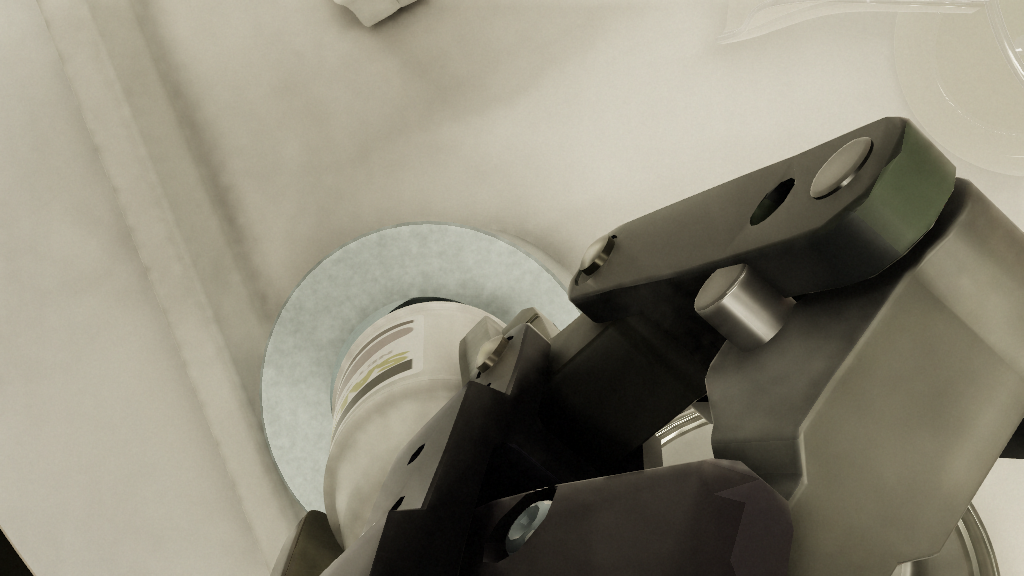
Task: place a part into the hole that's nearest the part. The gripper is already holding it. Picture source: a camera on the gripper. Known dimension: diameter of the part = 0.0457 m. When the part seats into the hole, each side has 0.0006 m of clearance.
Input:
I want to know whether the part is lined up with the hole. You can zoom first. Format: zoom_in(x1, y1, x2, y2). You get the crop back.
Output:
zoom_in(140, 106, 610, 576)
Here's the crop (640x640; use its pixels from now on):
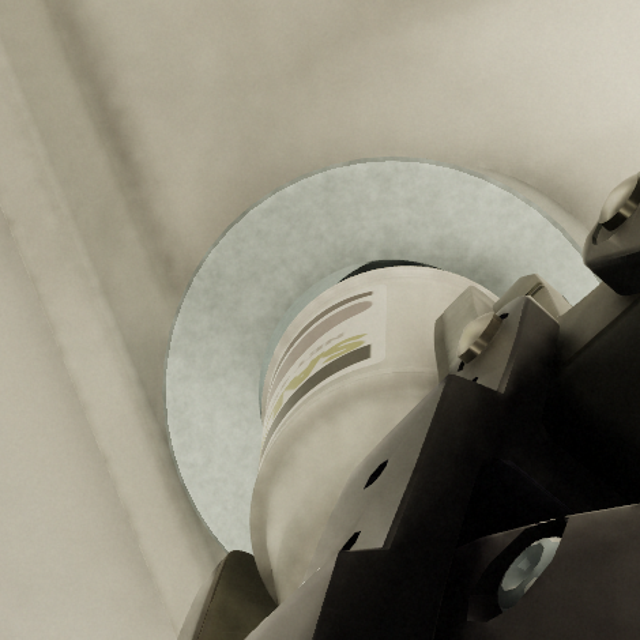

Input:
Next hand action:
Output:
Swing the part's tail end 11° to the left and 7° toward the top of the picture, pivoting on its leading end. Move the part 5 mm to the left and 1 mm toward the bottom of the picture. Then guide it straight in.
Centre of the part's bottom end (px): [407, 405]
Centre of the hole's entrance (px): [392, 397]
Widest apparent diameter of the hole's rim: 276 px
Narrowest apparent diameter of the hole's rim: 268 px
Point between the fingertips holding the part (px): [401, 479]
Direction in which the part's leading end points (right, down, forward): [-0.08, -0.17, 0.98]

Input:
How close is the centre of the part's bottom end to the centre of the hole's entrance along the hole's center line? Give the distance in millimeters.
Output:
Hard to tell from nearly end-on: about 0 to 22 mm. A side view would settle it.
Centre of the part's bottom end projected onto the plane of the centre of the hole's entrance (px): [419, 394]
